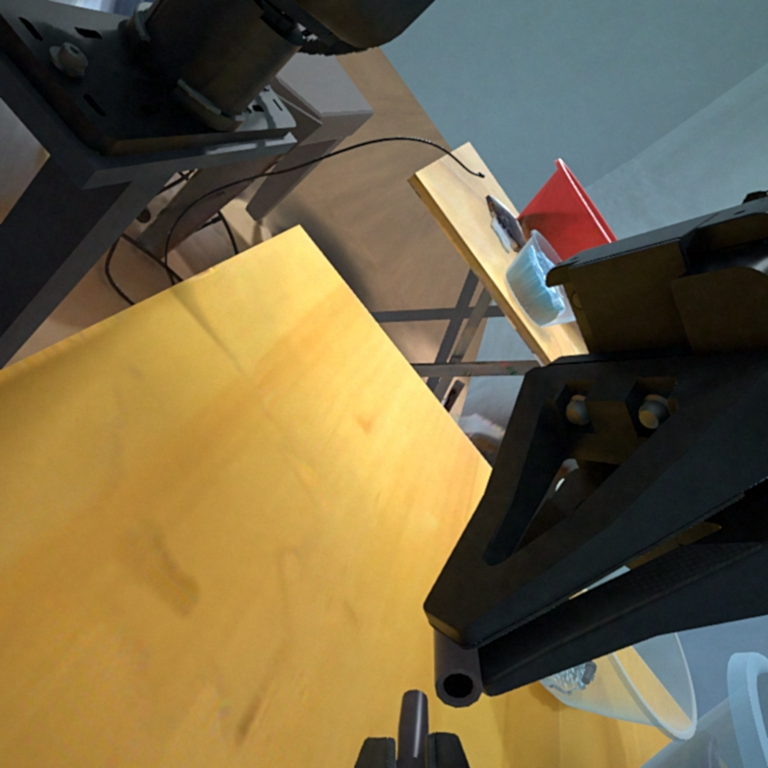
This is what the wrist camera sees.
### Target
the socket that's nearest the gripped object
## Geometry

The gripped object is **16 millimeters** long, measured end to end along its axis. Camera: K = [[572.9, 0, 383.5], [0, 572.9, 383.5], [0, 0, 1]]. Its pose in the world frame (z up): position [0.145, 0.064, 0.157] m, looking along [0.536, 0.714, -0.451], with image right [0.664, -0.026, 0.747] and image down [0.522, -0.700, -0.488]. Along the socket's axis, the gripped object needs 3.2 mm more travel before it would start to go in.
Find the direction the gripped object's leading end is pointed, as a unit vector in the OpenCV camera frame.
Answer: [0.09, -0.38, 0.92]
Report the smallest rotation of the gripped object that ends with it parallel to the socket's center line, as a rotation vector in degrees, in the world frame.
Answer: [-6, 1, -6]
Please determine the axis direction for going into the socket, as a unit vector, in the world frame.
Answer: [0.45, 0.85, -0.25]
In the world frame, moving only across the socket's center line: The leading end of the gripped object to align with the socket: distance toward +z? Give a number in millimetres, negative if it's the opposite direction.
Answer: +5.9
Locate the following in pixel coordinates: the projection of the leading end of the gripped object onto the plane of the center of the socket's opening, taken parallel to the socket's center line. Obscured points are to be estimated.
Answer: (415, 685)
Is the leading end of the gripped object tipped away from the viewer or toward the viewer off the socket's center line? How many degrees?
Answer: Toward, 9 deg
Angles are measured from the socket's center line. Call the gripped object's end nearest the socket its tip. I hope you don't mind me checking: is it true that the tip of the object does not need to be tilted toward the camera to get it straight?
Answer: Yes
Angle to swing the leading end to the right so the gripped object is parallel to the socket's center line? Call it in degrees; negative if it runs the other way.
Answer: -1
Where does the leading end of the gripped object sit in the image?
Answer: (414, 698)
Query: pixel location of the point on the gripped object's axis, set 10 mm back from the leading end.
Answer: (412, 754)
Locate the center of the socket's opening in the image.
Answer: (458, 688)
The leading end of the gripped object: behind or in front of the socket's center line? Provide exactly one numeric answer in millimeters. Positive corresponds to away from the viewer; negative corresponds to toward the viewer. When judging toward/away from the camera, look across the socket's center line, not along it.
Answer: -0.2
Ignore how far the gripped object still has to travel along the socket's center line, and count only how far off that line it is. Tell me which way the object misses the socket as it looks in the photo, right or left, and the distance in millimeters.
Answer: Left, 7.7 millimeters
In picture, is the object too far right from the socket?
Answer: No
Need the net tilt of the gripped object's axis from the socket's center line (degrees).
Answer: 9 deg
